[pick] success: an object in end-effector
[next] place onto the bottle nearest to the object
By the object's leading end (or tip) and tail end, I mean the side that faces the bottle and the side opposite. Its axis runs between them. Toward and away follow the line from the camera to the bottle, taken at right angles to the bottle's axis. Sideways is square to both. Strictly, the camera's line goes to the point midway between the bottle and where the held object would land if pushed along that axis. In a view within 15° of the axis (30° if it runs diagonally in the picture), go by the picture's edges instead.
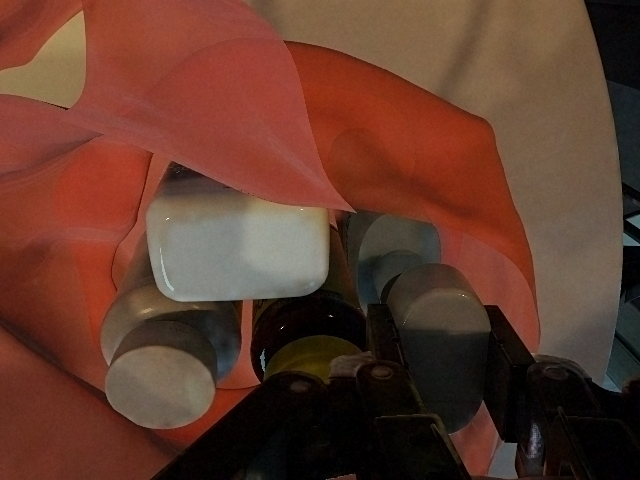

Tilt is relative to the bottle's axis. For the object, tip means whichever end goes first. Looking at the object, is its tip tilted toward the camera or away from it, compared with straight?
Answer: away
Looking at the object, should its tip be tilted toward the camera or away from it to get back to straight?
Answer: toward
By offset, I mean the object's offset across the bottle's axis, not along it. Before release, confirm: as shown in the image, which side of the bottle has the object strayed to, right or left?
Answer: Right
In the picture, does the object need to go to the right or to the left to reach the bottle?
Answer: It needs to go to the left.
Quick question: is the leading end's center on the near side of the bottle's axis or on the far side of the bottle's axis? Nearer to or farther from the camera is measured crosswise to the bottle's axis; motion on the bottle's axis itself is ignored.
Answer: far side
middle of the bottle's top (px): (409, 296)
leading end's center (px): (427, 332)
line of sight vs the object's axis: 28 deg
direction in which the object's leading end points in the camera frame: [0.01, -0.29, 0.96]
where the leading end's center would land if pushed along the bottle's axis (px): (422, 320)
